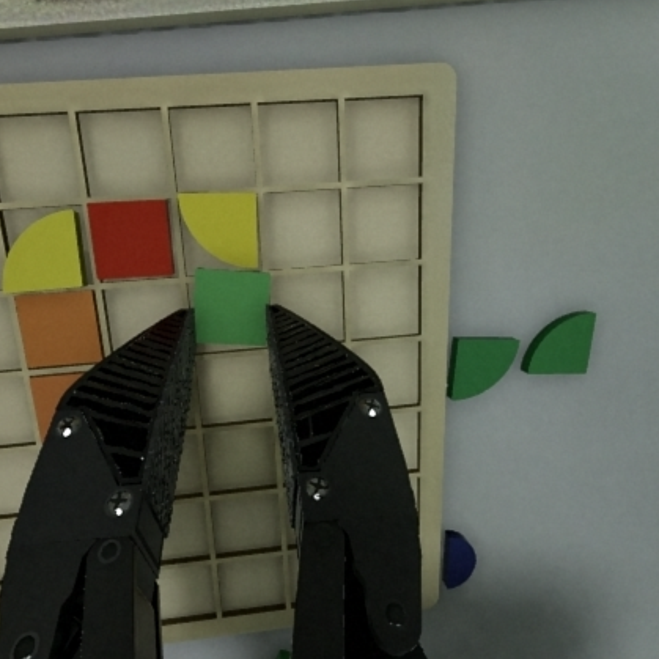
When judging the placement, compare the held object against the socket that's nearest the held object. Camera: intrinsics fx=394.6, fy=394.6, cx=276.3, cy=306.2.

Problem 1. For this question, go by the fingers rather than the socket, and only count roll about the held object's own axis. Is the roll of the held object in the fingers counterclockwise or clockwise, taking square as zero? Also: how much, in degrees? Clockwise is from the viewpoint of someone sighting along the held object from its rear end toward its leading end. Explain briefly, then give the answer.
Across its leading end, its midline runs from (195, 304) to (267, 308)
Square in the fingers, that would run from (195, 307) to (268, 304)
So it's rolled about 6° clockwise
Final answer: 6 deg clockwise
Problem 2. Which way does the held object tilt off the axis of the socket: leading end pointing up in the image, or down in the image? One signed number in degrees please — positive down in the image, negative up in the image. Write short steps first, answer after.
Leading end at (232, 306)
10 mm back along its center line: (230, 310)
If it were straight, that would be at (231, 311)
The difference has a component of 0.7 px up in the image
At about 2.87 px/mm, that's 0.7 / 2.87 = 0.2 mm
Its rear end leans asin(0.2 / 10) = 1° that way, so its leading end points down in the image
Final answer: +1
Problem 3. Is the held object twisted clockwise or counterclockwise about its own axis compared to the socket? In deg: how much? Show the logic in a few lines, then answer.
Across its leading end, its midline runs from (195, 304) to (267, 308)
Matched to the socket, that would run from (195, 308) to (267, 303)
So it's rolled about 8° clockwise
Final answer: 8 deg clockwise
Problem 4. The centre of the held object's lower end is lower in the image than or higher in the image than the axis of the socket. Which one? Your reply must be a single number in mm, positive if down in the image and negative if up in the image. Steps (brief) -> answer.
Leading end at (232, 306), socket at (228, 316)
Gap along the axis ≈ 2.0 mm
Pushed straight in, it lands at (232, 305)
Its miss has a component of 11.4 px up in the image
Scale that way ≈ 2.64 px/mm
Offset = 11.4 / 2.64 = 4.3 mm
Final answer: -4.3
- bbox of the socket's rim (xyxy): [185, 276, 268, 355]
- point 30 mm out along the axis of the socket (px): (223, 337)
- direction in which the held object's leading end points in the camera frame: [-0.06, -0.16, 0.99]
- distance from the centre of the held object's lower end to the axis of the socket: 4.6 mm
